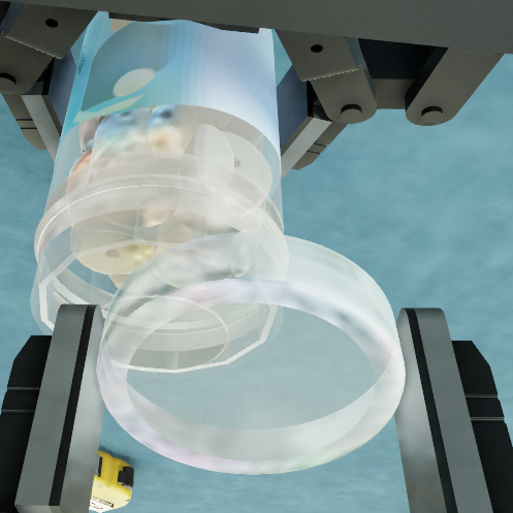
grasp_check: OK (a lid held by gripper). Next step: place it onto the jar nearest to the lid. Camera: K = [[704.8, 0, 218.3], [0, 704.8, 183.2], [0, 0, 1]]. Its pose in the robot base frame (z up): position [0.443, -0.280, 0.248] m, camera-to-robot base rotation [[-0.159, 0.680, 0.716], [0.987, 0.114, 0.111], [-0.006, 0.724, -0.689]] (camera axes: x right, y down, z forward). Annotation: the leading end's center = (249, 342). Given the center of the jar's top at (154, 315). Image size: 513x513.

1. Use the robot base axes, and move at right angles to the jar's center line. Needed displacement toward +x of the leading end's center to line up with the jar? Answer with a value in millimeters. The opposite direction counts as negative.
7.6
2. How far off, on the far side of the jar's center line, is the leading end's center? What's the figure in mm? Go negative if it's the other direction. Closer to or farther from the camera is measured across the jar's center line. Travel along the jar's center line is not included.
-5.3
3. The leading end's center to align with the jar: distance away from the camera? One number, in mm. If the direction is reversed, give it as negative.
5.3
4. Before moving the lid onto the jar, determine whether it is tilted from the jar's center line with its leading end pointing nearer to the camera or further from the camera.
further
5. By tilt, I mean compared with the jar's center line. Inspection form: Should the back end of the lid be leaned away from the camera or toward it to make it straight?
The back end should be leaned 10° away from the camera.
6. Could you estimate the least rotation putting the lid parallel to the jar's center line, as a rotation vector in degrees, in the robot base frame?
[-3, 10, 0]
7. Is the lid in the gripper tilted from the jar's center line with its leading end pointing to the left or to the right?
right
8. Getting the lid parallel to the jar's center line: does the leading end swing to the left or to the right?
left
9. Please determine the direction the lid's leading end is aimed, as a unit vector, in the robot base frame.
[0.17, 0.06, -0.98]
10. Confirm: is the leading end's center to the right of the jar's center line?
yes
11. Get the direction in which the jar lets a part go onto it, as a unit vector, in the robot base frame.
[0.00, 0.00, -1.00]
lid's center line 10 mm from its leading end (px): (248, 385)
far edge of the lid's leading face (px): (240, 429)
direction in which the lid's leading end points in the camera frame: [0.04, -0.59, 0.81]
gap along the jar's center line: 9.0 mm
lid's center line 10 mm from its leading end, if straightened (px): (250, 391)
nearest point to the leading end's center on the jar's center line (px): (151, 354)
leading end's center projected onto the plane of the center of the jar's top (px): (248, 303)
